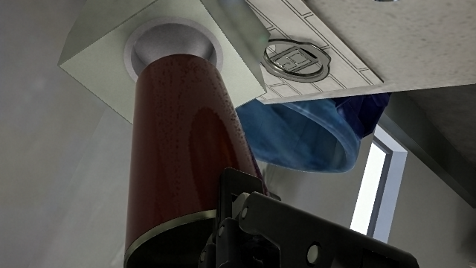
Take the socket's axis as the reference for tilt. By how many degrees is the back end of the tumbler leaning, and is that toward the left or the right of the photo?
5°, toward the right.
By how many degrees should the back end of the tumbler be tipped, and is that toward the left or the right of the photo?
5°, toward the left.
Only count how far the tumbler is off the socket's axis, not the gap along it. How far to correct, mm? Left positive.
4 mm
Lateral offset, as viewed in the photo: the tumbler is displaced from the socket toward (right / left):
Right
